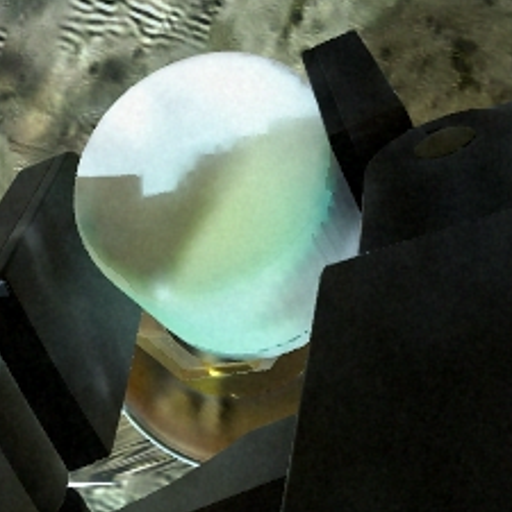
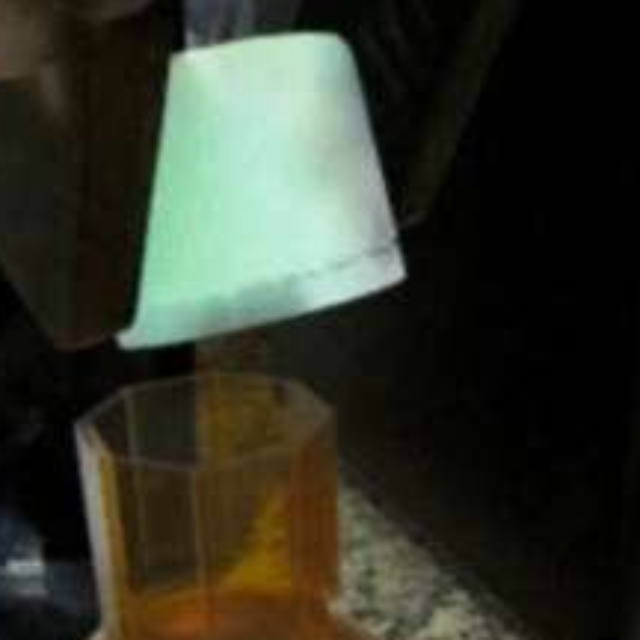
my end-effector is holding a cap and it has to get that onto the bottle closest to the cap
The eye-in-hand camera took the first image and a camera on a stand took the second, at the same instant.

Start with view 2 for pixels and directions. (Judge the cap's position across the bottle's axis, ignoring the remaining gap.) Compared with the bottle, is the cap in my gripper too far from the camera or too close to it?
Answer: It's too far from the camera.
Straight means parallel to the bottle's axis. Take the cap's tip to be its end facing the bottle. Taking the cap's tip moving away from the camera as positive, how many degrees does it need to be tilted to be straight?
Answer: 12°
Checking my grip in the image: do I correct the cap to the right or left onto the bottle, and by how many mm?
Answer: Left, 6.9 mm
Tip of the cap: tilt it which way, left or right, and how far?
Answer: 10° to the left
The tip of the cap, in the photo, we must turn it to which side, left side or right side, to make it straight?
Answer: left
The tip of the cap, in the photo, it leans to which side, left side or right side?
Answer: right
